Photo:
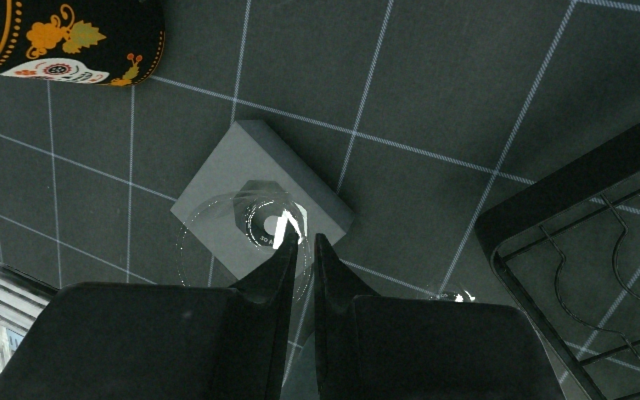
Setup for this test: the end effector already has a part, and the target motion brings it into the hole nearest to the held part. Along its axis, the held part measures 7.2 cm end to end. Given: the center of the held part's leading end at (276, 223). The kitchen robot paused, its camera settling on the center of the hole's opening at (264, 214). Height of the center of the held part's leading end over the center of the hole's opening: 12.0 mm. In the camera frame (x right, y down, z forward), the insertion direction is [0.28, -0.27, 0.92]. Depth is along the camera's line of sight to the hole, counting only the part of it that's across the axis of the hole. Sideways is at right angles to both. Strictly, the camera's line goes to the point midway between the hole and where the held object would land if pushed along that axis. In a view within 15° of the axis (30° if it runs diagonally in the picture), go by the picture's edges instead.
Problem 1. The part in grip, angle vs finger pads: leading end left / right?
right
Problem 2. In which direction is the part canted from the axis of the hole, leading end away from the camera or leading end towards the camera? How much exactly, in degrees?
away, 14°
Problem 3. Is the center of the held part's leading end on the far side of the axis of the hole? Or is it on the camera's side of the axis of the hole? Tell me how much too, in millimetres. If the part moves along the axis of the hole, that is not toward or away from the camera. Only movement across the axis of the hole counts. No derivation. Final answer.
camera's side, 10.5 mm
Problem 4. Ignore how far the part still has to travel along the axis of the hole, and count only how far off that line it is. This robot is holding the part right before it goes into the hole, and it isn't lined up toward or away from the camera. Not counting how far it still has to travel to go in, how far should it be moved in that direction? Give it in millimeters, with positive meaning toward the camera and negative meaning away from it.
-10.5 mm
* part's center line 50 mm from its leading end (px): (255, 245)
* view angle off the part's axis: 18°
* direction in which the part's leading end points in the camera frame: [0.07, -0.16, 0.98]
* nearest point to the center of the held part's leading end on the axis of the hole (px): (257, 219)
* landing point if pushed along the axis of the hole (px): (282, 217)
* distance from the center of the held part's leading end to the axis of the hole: 14.7 mm
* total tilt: 14°
